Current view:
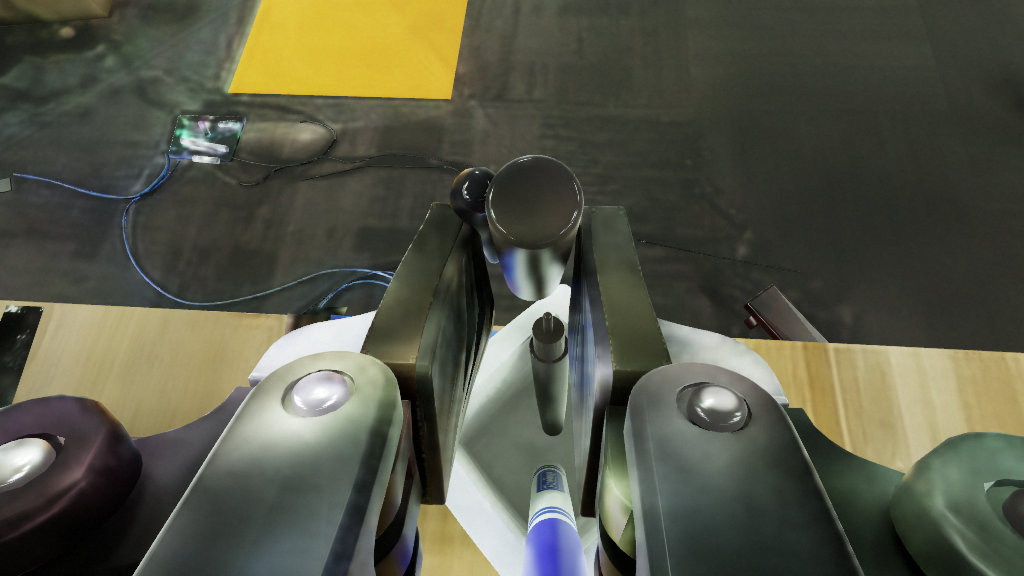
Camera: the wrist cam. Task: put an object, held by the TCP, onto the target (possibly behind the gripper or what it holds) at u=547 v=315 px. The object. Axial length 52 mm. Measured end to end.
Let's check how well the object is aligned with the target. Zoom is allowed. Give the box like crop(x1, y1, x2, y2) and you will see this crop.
crop(420, 180, 630, 390)
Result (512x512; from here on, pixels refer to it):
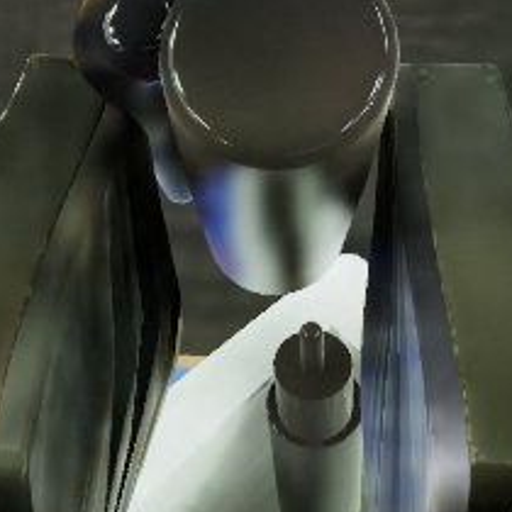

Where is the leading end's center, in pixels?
(275, 227)

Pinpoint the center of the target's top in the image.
(311, 329)

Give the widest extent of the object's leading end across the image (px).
138

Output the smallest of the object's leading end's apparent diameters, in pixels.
135

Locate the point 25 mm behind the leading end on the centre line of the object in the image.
(275, 167)

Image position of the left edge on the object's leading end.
(206, 225)

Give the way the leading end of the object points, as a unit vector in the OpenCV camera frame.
[0.04, 0.13, 0.99]

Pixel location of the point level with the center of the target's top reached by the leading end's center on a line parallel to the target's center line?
(276, 313)

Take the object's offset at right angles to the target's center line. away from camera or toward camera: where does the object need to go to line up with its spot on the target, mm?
toward camera, 2 mm

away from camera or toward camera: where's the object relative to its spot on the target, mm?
away from camera, 2 mm

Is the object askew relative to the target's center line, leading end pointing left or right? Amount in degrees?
0.7° left

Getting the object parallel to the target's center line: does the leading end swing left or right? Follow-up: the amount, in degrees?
0.7° right

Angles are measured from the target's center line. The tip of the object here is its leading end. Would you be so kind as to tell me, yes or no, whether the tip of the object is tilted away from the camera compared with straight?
Yes

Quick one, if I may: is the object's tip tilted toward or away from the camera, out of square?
Away
